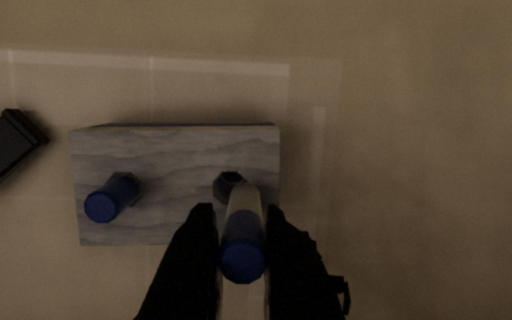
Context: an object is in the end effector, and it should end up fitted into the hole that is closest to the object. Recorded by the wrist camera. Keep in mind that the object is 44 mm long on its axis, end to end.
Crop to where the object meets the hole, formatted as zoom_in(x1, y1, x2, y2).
zoom_in(200, 140, 310, 250)
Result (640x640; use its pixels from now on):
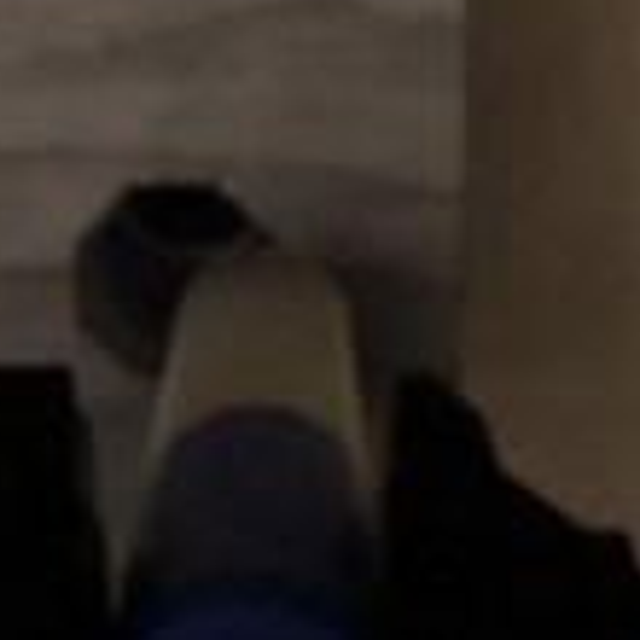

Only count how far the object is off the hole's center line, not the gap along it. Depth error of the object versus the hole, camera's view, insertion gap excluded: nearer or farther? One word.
farther

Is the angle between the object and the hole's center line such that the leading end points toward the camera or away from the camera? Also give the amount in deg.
away, 1.3°
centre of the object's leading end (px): (262,325)
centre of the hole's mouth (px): (178,282)
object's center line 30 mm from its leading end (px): (254,543)
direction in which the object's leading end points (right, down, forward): [-0.02, -0.16, 0.99]
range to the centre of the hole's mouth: 10.2 cm
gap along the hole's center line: 0.3 mm
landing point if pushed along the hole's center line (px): (262,324)
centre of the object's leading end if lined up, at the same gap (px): (178,283)
